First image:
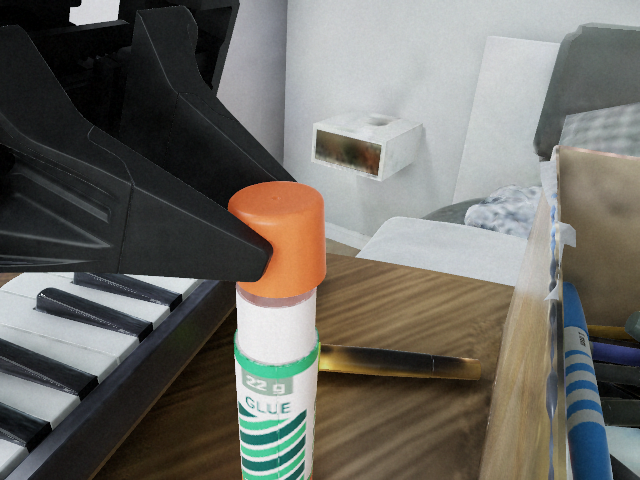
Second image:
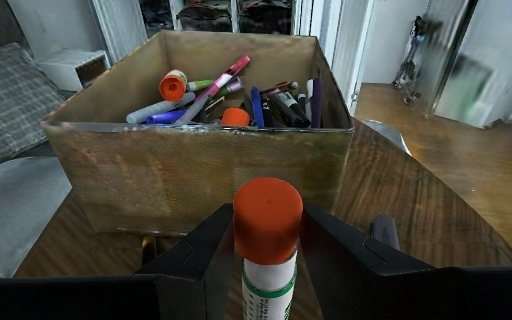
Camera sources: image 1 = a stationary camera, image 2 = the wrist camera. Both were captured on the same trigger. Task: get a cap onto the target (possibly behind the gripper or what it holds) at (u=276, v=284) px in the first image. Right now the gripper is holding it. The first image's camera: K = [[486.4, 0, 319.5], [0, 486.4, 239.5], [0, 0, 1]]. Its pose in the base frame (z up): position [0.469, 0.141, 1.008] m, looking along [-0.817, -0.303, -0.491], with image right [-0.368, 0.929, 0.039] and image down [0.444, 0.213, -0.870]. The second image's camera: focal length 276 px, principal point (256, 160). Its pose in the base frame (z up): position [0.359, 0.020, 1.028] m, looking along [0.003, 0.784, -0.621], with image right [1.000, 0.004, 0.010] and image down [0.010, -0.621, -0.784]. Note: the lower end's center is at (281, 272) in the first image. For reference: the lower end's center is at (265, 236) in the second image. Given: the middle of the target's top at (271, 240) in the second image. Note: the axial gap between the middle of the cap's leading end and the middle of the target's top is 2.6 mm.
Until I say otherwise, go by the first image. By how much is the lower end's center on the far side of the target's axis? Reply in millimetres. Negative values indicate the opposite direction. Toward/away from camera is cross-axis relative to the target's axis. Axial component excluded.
2.1

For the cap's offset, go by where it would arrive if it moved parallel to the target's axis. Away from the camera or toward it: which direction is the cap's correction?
Toward the camera.

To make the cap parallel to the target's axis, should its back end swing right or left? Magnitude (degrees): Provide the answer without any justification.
3° right
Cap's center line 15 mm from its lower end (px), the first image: (277, 225)
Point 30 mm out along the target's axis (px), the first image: (275, 186)
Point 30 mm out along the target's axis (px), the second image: (274, 189)
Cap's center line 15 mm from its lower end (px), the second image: (267, 214)
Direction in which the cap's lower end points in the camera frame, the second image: [-0.02, 0.75, 0.67]
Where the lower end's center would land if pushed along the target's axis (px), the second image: (265, 240)
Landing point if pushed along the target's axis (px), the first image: (281, 279)

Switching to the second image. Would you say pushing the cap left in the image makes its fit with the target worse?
Yes
